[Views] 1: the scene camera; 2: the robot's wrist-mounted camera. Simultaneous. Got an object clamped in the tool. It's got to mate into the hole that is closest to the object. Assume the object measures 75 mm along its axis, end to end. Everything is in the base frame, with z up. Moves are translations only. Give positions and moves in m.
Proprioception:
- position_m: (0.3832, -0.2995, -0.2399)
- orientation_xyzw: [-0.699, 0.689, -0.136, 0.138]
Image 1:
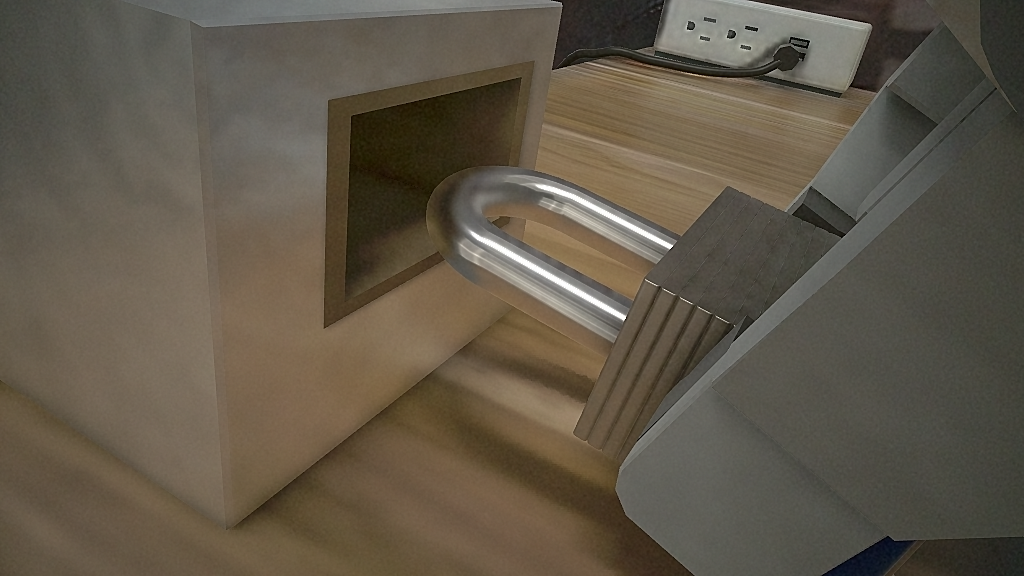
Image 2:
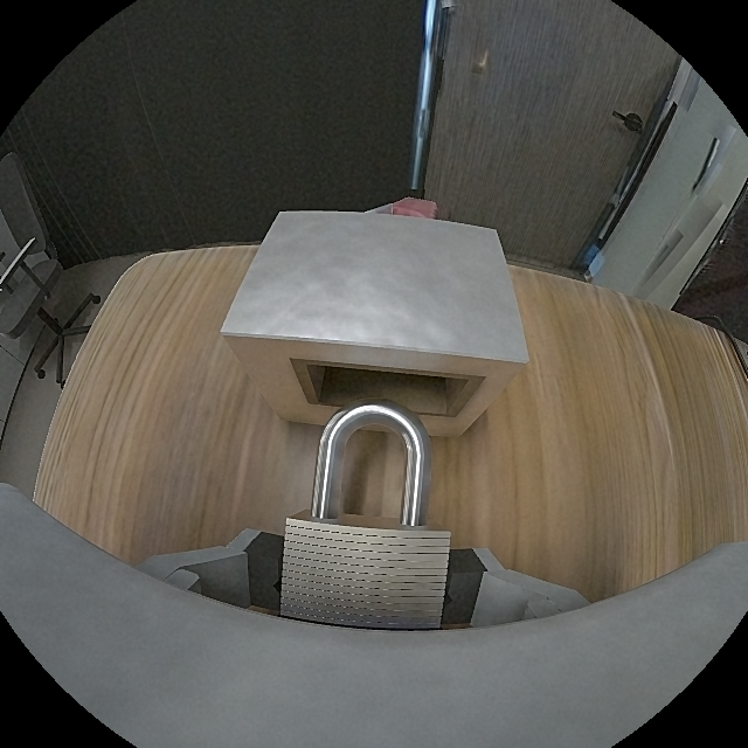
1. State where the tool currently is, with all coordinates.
(0.3832, -0.2995, -0.2399)

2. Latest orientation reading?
[-0.699, 0.689, -0.136, 0.138]
